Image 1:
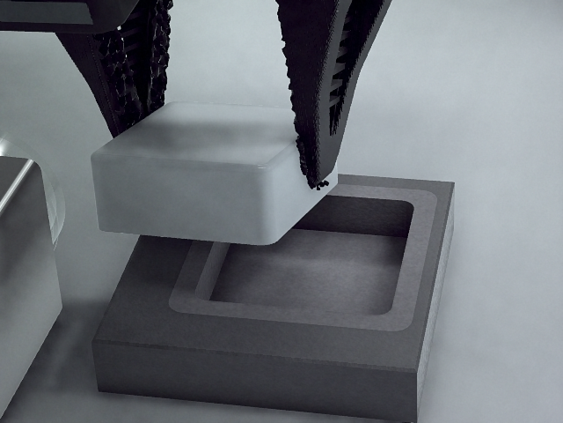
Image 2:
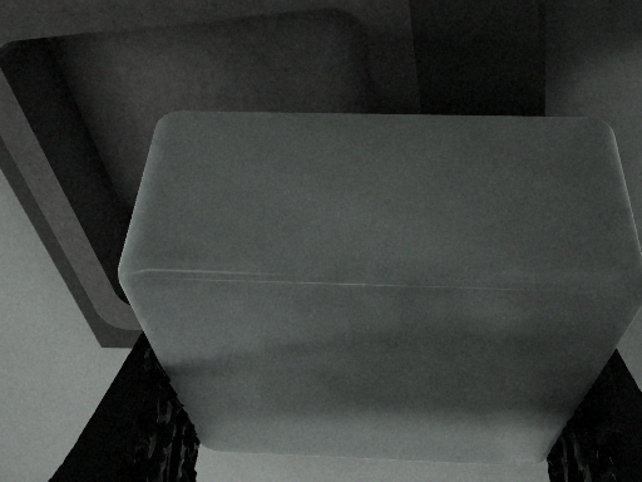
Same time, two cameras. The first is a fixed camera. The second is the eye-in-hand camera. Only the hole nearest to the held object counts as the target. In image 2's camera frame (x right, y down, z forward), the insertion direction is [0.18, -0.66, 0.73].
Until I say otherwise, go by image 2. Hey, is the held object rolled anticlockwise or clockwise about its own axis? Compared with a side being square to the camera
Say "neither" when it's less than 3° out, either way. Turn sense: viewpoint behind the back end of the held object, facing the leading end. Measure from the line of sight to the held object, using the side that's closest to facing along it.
neither
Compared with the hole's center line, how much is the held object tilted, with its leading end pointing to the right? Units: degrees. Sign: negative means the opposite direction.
-10
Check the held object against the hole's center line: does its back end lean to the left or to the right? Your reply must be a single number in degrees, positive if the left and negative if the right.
-10
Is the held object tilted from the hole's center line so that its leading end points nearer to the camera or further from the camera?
nearer
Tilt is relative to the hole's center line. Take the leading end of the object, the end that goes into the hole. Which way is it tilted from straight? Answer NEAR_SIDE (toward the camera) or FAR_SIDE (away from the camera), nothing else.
NEAR_SIDE
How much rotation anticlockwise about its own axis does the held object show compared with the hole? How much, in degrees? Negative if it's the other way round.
-10
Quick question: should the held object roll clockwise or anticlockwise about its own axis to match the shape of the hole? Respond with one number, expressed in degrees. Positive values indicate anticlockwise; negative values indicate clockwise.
10
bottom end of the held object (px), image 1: (220, 204)
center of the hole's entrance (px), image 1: (307, 248)
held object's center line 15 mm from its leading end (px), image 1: (217, 159)
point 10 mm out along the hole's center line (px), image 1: (306, 222)
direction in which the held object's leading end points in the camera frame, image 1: [0.06, 0.94, 0.34]
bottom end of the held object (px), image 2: (375, 247)
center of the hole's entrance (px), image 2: (216, 187)
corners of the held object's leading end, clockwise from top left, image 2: (148, 108), (623, 116), (530, 341), (219, 330)
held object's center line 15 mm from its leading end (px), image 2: (373, 331)
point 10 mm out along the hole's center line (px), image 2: (198, 224)
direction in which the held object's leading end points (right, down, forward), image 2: [0.06, -0.82, 0.57]
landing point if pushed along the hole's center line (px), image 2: (383, 208)
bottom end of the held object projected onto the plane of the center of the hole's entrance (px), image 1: (222, 230)
